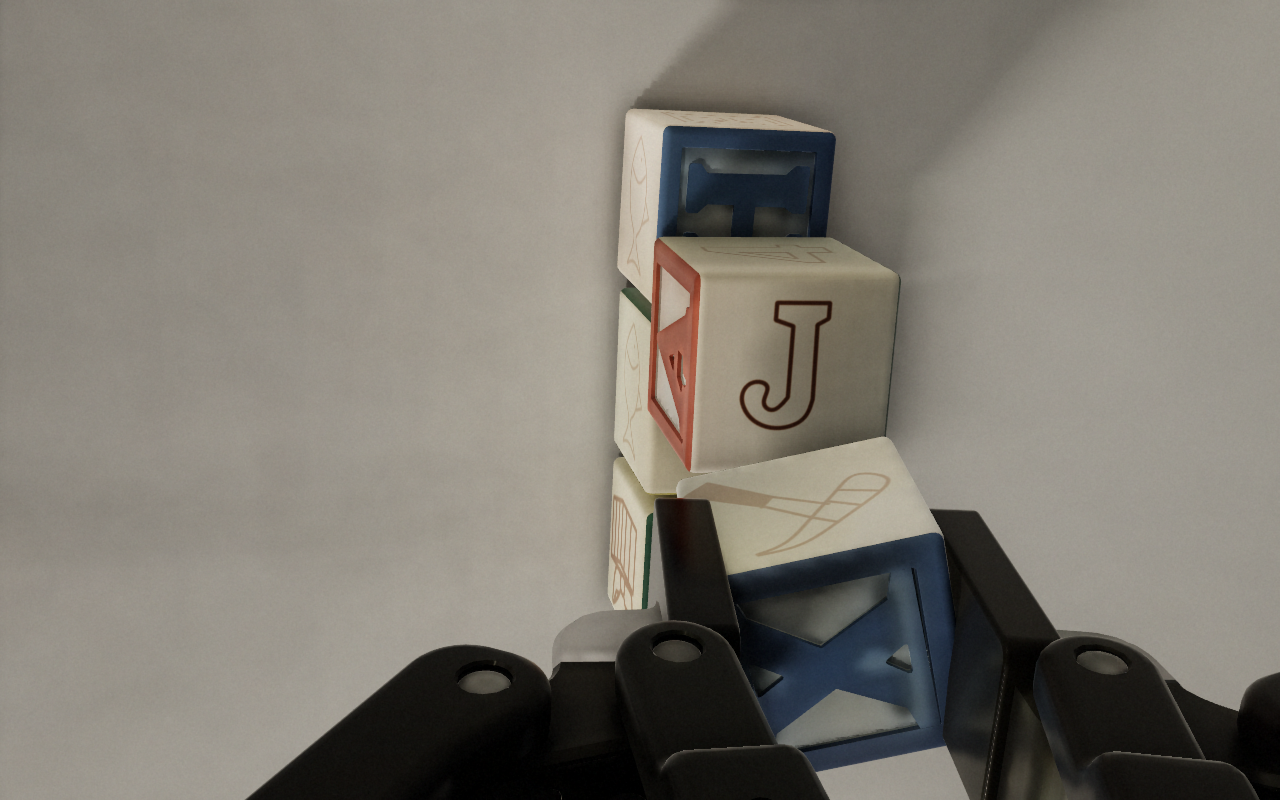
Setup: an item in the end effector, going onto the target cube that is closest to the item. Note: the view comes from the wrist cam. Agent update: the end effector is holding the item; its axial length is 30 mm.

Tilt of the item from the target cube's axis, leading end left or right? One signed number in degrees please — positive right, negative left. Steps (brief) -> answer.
Leading end at (800, 549)
30 mm back along its center line: (838, 665)
If it were straight, that would be at (881, 651)
The difference has a component of 40.9 px left
At about 8.08 px/mm, that's 40.9 / 8.08 = 5.1 mm
Its rear end leans asin(5.1 / 30) = 10° that way, so its leading end points right
Answer: 10

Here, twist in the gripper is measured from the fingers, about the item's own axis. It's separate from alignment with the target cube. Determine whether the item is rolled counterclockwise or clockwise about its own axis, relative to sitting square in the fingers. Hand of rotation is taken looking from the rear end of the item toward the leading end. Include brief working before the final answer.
Across its leading end, its midline runs from (695, 571) to (905, 527)
Square in the fingers, that would run from (693, 546) to (906, 552)
So it's rolled about 15° counterclockwise
Answer: counterclockwise

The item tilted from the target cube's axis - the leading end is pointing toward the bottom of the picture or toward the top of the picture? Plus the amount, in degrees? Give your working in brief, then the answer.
Leading end at (800, 549)
30 mm back along its center line: (838, 665)
If it were straight, that would be at (881, 651)
The difference has a component of 11.8 px toward the bottom of the picture
At about 7.6 px/mm, that's 11.8 / 7.6 = 1.6 mm
Its rear end leans asin(1.6 / 30) = 3° that way, so its leading end points toward the top of the picture
Answer: 3 deg up

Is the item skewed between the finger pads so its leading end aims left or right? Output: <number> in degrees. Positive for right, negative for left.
0

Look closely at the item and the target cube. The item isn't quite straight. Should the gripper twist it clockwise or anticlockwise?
clockwise

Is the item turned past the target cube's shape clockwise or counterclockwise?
counterclockwise

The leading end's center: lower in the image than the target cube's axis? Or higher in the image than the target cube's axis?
higher

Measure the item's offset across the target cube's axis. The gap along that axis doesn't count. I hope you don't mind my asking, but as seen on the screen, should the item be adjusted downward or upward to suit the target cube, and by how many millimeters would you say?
Downward, 2.0 mm
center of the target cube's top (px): (731, 453)
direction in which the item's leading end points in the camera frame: [-0.04, -0.35, 0.94]
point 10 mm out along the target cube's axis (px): (747, 473)
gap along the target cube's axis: 45.3 mm
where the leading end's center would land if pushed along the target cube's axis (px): (716, 443)
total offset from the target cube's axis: 3.4 mm
